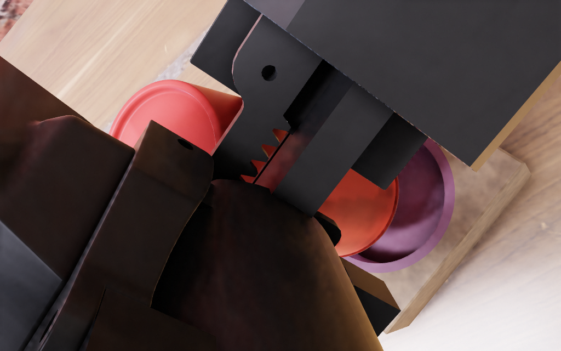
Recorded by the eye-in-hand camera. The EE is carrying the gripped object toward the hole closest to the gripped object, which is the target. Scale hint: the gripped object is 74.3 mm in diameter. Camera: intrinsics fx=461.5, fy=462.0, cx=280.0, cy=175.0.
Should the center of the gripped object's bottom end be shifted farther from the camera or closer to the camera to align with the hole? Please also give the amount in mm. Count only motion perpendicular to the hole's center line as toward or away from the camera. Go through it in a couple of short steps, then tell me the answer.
Leading end at (334, 190), hole at (374, 194)
Gap along the axis ≈ 24.0 mm
Pushed straight in, it lands at (351, 195)
Its miss has a component of 21.8 px farther from the camera
Scale that way ≈ 1.55 px/mm
Offset = 21.8 / 1.55 = 14.1 mm
=> closer, 14.1 mm
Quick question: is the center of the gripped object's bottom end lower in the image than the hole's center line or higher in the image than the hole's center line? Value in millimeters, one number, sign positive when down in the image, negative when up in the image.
4.8
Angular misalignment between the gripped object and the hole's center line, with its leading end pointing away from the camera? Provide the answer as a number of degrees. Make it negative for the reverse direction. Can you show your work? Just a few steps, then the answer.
Leading end at (334, 190)
10 mm back along its center line: (327, 189)
If it were straight, that would be at (326, 188)
The difference has a component of 0.9 px closer to the camera
At about 1.62 px/mm, that's 0.9 / 1.62 = 0.6 mm
Its tail end leans asin(0.6 / 10) = 3° that way, so its leading end points farther from the camera
=> 3
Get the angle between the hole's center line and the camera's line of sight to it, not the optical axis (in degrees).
22°
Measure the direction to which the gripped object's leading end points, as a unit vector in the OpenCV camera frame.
[0.50, 0.10, 0.86]
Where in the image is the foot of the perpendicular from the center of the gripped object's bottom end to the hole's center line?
(358, 189)
